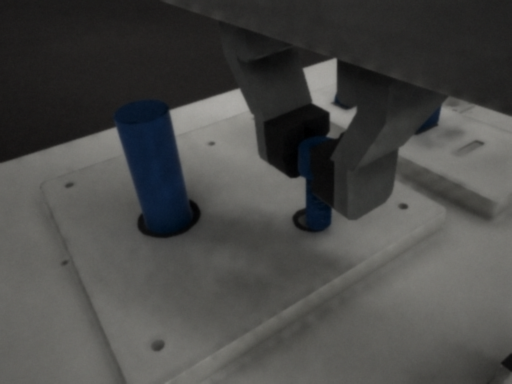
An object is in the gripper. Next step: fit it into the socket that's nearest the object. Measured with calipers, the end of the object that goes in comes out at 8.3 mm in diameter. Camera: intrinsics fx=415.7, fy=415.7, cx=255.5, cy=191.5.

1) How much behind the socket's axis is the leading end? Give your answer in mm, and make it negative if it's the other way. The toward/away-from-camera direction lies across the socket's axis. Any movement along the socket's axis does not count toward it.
-2.6

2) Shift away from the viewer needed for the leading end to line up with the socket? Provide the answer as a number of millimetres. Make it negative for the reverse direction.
2.6

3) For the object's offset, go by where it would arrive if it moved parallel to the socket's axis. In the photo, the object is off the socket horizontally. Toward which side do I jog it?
The left side

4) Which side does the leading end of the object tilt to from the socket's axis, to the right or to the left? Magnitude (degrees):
0°
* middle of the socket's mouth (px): (311,219)
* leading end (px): (318,222)
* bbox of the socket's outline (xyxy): [298, 211, 324, 227]
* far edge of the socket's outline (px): (311,211)
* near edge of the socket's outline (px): (311,228)
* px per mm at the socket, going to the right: 3.0
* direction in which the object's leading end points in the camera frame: [0.07, 0.81, 0.58]
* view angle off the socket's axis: 50°
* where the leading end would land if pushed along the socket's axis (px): (318,224)
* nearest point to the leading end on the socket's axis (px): (311,217)
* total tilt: 0°
